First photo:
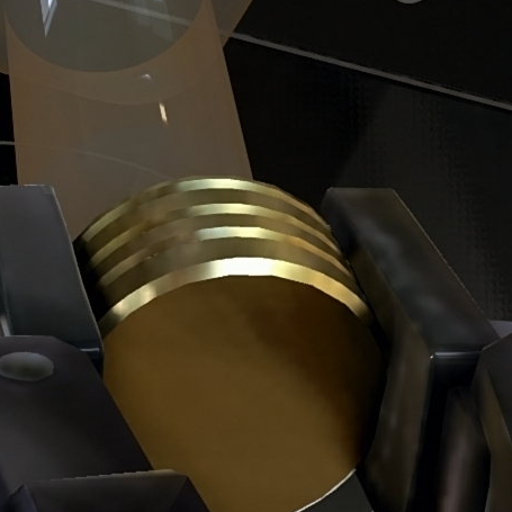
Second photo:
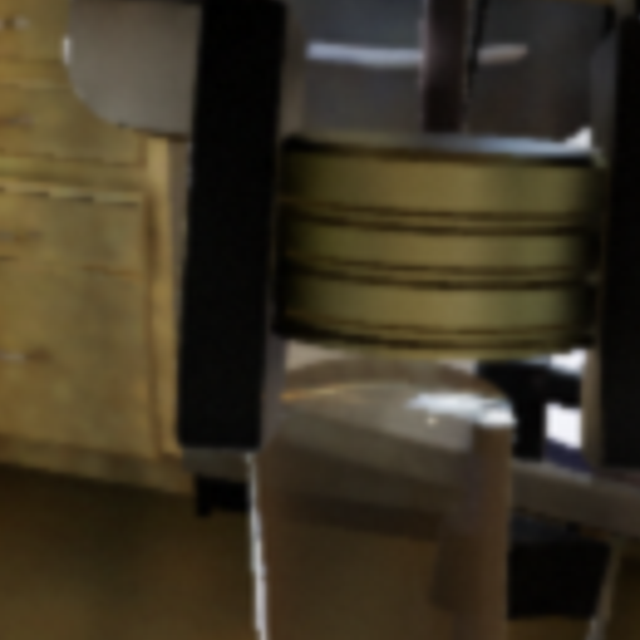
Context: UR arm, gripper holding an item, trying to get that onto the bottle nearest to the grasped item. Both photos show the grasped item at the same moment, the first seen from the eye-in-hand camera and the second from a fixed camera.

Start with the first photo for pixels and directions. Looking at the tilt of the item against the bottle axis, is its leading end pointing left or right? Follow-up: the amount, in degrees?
4° left
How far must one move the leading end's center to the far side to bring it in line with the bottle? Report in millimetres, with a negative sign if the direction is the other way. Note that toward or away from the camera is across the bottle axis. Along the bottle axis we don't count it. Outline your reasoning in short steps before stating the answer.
The first photo: leading end at (197, 310), bottle at (142, 240)
The second photo: leading end at (432, 327), bottle at (379, 412)
Let g be the gap along the axis, d the offset away from the first photo's camera, and s the offset to the right in the first photo
s ≈ 4.3 mm
In the first photo it looks 7.8 mm out along the axis: 0.71 g + 0.71 d - 0.01 s = 7.8
In the second photo it looks 7.6 mm out along the axis: 0.89 g - 0.45 d + 0.09 s = 7.6
Solving: g = 9.1 mm, d = 2.0 mm
So: -2.0
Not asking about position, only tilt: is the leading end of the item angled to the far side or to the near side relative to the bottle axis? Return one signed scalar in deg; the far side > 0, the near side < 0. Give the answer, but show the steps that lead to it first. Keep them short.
If it were straight, the item would be seen about 48° from end-on
It's seen about 35° from end-on
Its tail end leans 48 - 35 = 13° to the near side, so its leading end points to the far side
So: 13
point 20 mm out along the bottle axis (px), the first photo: (165, 388)
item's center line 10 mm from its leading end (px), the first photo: (216, 368)
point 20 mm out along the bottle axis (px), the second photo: (383, 206)
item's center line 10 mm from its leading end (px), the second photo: (438, 215)
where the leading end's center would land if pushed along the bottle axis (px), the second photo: (430, 418)
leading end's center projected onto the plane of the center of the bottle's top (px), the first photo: (186, 247)
